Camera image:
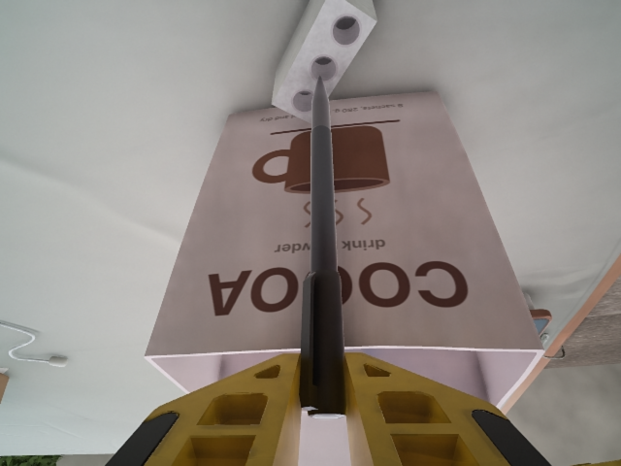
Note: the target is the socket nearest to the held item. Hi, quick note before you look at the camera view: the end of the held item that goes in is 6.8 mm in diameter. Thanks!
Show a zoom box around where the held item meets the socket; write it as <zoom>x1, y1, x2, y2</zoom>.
<zoom>280, 40, 380, 140</zoom>
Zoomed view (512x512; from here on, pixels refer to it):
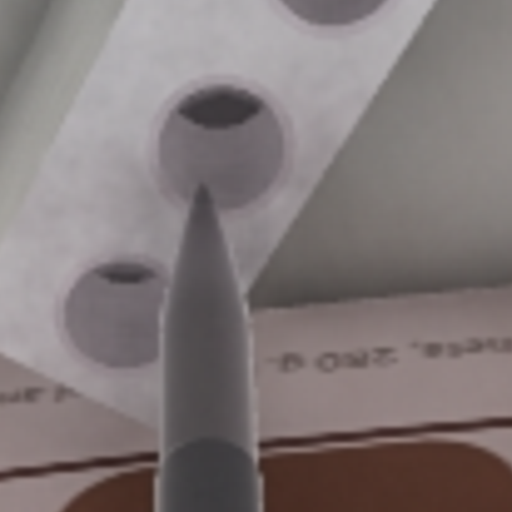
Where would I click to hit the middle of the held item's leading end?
[202, 186]
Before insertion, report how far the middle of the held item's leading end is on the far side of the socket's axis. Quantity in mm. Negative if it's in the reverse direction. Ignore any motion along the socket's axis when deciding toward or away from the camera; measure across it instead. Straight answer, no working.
3.4
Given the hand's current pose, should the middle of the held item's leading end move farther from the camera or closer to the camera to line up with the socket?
Closer
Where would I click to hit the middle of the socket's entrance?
[221, 150]
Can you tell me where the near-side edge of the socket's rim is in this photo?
[220, 85]
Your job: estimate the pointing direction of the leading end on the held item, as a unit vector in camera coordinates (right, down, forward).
[0.01, -0.83, 0.56]
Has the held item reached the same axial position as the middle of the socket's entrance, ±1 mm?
Yes
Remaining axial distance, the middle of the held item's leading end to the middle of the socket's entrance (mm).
0.0 mm
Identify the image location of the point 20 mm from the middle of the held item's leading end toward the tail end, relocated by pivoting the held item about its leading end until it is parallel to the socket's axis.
[203, 300]
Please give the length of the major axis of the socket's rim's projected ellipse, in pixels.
128
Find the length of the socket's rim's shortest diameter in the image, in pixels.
124
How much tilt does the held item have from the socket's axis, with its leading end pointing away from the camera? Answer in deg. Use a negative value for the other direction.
-4.6
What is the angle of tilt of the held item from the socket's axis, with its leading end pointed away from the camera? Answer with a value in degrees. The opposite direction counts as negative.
-4.6
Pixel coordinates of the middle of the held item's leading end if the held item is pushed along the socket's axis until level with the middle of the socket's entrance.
[202, 185]
